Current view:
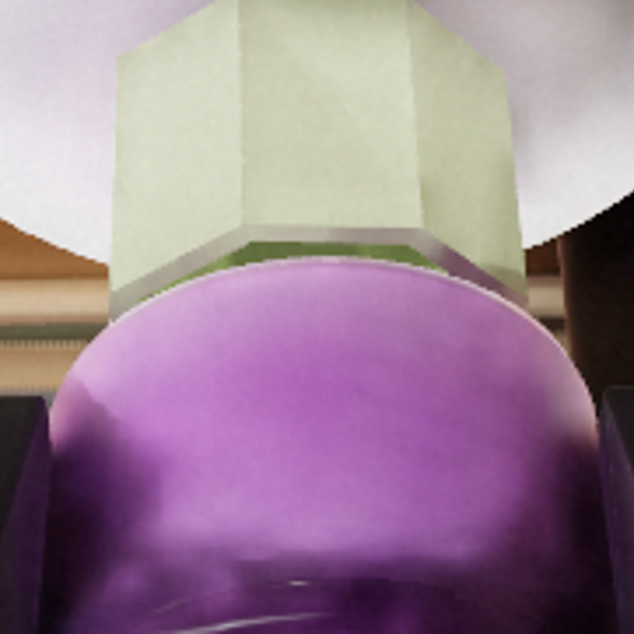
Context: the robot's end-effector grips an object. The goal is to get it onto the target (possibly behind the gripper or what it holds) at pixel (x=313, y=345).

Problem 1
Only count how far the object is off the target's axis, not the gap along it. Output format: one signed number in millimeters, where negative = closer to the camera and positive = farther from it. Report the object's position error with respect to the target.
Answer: 1.6
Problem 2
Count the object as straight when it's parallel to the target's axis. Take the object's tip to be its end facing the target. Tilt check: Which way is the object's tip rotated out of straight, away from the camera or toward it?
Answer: The tip is rotated 7° away from the camera.
